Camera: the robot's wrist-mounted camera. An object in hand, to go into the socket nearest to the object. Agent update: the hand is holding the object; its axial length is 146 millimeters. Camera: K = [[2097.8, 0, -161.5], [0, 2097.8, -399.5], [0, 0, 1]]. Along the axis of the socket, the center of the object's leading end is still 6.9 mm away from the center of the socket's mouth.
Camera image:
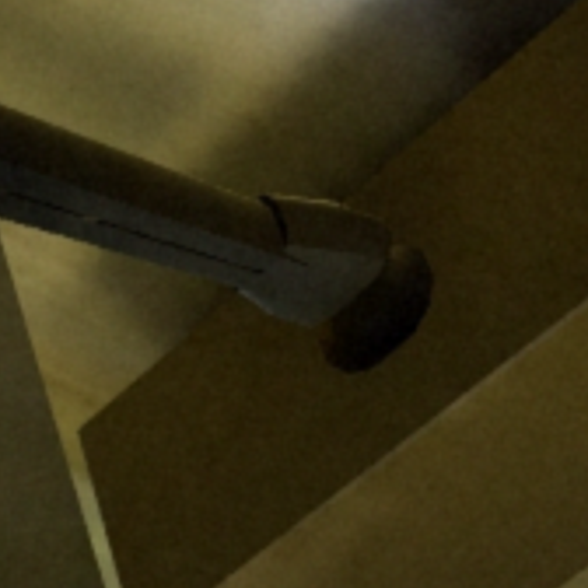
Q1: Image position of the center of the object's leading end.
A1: (351, 276)

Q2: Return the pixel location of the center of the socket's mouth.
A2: (375, 310)

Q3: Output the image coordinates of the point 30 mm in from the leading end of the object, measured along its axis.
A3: (111, 192)

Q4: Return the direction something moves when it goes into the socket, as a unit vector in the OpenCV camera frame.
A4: [0.80, 0.39, 0.46]

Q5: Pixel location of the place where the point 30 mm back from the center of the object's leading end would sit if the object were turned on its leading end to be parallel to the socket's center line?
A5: (115, 192)

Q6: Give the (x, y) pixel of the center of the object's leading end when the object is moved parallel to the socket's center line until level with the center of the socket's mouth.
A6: (401, 293)

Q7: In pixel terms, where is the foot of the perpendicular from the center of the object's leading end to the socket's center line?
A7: (326, 293)

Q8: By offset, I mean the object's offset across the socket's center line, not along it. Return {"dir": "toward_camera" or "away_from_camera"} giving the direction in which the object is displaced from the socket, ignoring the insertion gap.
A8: {"dir": "toward_camera"}

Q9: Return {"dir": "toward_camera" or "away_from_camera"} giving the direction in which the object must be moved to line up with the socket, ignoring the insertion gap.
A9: {"dir": "away_from_camera"}
